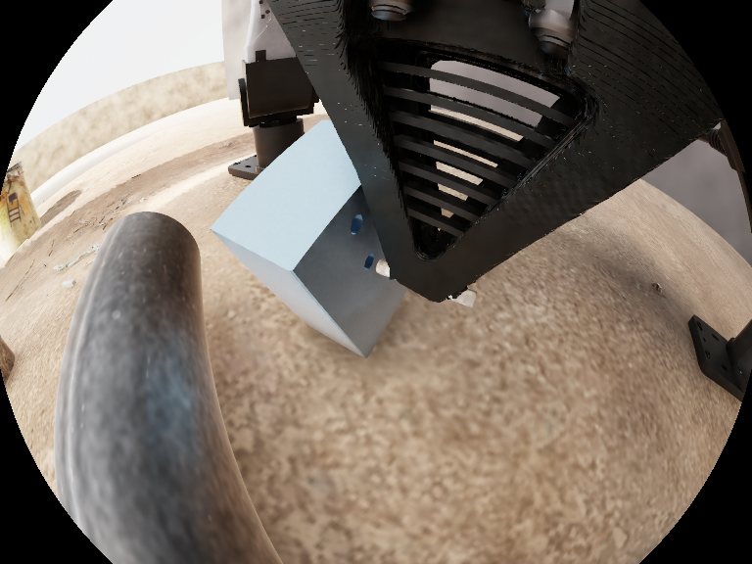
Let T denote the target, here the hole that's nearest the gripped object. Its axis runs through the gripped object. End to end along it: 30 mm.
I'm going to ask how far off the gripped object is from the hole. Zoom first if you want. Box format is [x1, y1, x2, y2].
[310, 220, 410, 320]
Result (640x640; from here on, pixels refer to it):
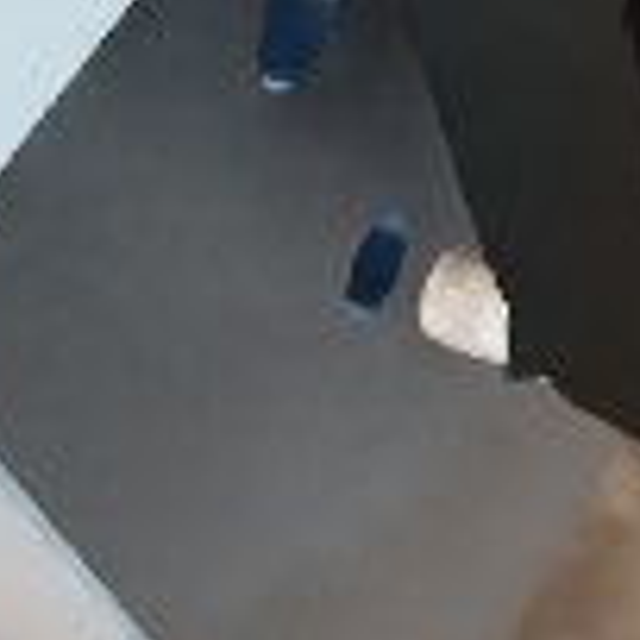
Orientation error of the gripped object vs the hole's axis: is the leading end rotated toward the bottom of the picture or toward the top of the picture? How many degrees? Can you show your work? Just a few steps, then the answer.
Leading end at [439, 290]
10 mm back along its center line: [633, 358]
If it were straight, that would be at [631, 369]
The difference has a component of 11.0 px toward the top of the picture
At about 22.35 px/mm, that's 11.0 / 22.35 = 0.5 mm
Its rear end leans asin(0.5 / 10) = 3° that way, so its leading end points toward the bottom of the picture
=> down, 3°
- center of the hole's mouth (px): [377, 266]
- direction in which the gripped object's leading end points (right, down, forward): [-0.86, -0.32, 0.39]
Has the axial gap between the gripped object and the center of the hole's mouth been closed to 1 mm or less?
no
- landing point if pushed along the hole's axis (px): [380, 266]
